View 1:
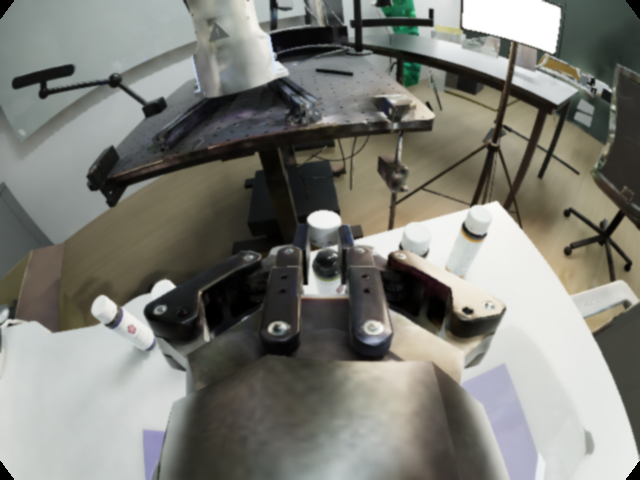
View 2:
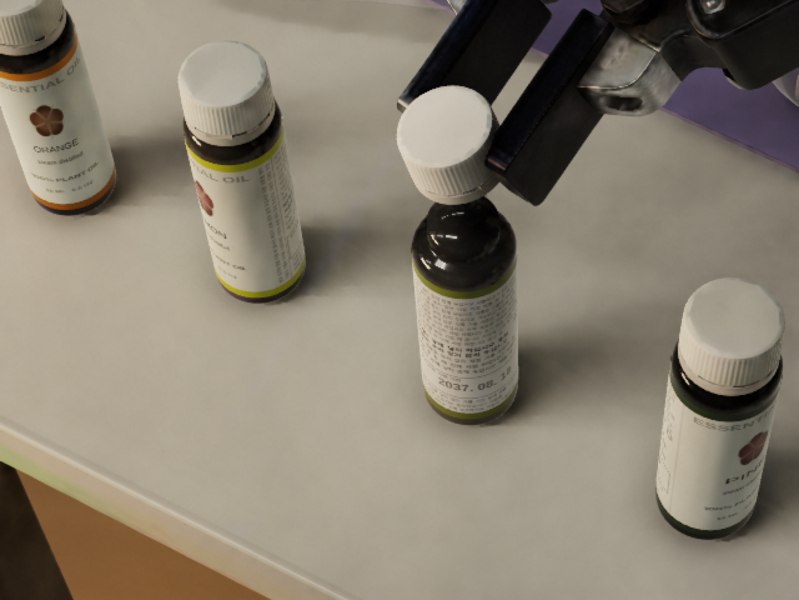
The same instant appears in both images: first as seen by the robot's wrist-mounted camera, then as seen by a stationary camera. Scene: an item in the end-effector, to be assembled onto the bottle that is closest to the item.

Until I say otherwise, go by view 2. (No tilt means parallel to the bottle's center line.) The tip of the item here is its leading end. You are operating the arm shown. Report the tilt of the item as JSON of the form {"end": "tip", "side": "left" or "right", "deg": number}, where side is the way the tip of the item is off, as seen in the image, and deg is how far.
{"end": "tip", "side": "right", "deg": 13}

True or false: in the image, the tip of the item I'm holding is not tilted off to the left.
True

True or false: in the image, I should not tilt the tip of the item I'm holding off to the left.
False

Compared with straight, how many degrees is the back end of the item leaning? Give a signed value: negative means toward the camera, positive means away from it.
-4°

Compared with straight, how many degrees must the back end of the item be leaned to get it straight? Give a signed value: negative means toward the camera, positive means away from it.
+4°

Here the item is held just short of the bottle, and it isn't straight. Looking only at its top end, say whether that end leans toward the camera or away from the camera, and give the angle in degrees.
Toward the camera, 4°
